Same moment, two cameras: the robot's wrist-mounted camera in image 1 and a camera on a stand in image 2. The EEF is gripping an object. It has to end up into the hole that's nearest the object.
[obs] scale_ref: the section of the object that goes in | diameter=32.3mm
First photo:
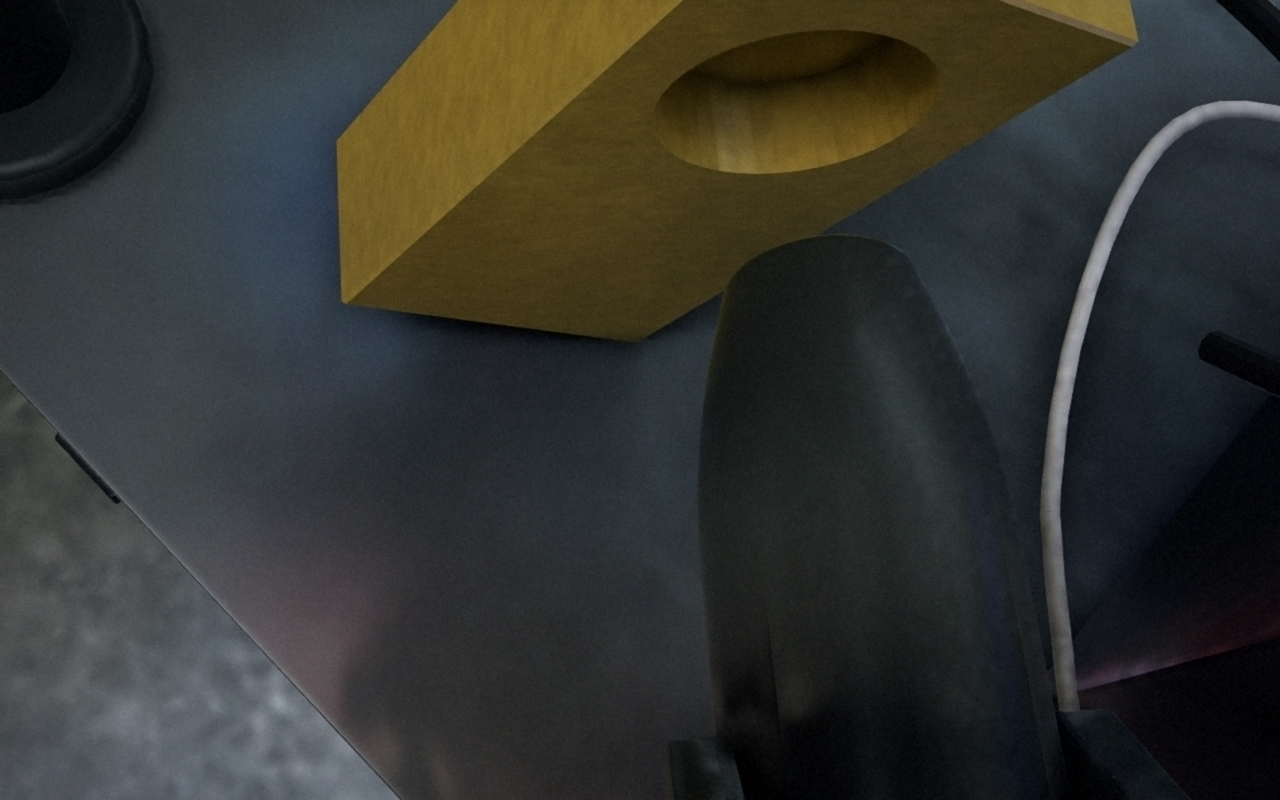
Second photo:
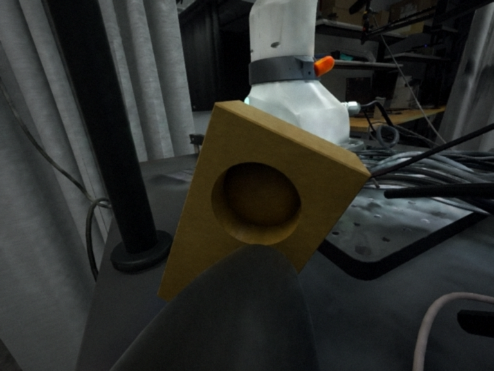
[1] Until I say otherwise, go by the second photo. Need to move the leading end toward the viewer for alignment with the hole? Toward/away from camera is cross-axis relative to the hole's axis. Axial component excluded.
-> yes
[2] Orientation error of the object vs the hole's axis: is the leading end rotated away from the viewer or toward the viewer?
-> away
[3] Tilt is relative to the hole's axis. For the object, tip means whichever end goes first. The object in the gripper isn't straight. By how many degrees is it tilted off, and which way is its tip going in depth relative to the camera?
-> 5°, tip away from the camera
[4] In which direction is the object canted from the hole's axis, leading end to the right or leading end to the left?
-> right
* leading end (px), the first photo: (817, 275)
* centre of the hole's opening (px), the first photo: (795, 108)
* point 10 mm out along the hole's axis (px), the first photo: (805, 181)
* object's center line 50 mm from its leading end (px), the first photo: (870, 644)
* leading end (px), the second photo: (261, 274)
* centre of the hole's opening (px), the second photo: (253, 206)
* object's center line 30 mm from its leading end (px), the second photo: (231, 361)
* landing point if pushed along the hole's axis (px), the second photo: (269, 246)
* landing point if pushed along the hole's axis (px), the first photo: (803, 173)
